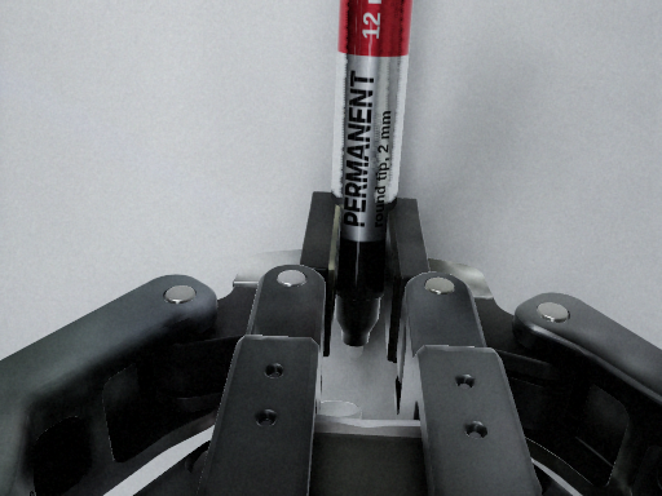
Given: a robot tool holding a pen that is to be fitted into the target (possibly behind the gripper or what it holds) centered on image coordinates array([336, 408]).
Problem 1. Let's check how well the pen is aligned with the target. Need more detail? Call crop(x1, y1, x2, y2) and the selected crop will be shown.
crop(240, 220, 460, 440)
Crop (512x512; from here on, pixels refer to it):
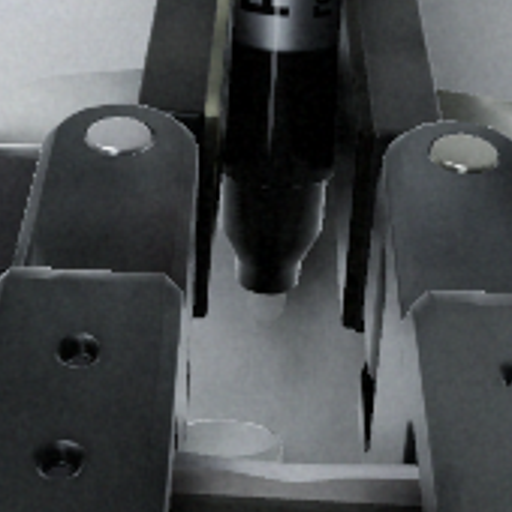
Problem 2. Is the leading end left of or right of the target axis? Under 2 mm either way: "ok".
right
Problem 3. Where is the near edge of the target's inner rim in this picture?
[221, 456]
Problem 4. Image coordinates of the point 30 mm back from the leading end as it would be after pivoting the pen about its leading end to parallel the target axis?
[273, 57]
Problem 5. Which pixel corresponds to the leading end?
[264, 324]
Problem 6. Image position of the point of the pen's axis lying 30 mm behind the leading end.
[279, 79]
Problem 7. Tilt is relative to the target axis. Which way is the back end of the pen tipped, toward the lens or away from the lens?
Toward the lens
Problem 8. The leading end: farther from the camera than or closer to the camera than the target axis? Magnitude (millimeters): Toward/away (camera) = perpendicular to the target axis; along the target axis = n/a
closer, 0.1 mm
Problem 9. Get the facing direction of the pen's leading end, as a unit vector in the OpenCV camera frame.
[-0.04, 0.92, 0.40]
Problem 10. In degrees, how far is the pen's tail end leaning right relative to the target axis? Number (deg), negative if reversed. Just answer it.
1
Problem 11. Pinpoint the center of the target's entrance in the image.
[222, 438]
